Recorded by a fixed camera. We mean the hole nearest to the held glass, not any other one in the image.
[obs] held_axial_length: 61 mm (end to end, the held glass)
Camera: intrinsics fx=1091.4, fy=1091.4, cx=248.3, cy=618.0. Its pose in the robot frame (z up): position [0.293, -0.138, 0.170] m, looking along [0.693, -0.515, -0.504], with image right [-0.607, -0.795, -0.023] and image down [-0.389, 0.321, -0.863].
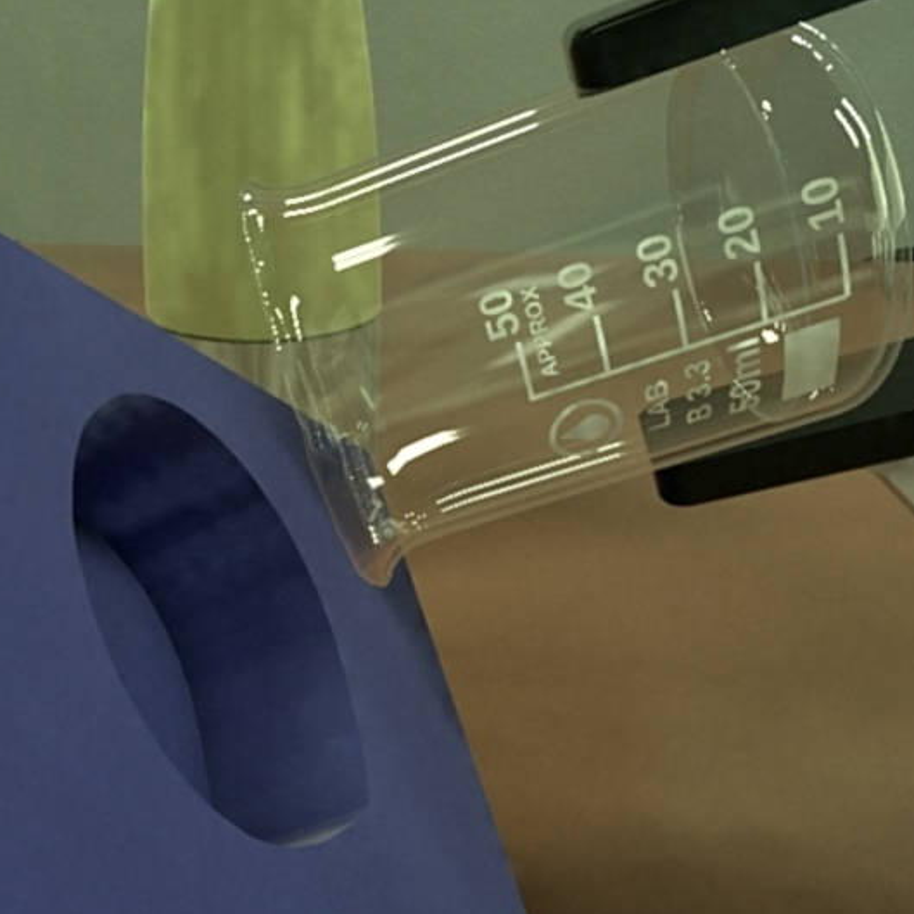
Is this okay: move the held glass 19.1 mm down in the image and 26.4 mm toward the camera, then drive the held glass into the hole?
No. Tilt the held glass's tail end 8° up in the image and 13° toward the camera, pivoting on its leading end. Then make that move, and push it straight in.
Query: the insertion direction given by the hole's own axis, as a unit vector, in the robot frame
[0.66, 0.56, -0.51]
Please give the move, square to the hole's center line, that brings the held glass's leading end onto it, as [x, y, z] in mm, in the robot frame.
[-24.1, 19.9, -9.3]
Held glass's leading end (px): (310, 404)
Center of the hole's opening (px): (242, 629)
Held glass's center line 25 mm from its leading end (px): (514, 335)
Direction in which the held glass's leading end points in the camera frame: [-0.94, 0.28, 0.19]
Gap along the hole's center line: 8.6 mm
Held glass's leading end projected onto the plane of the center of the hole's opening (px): (251, 435)
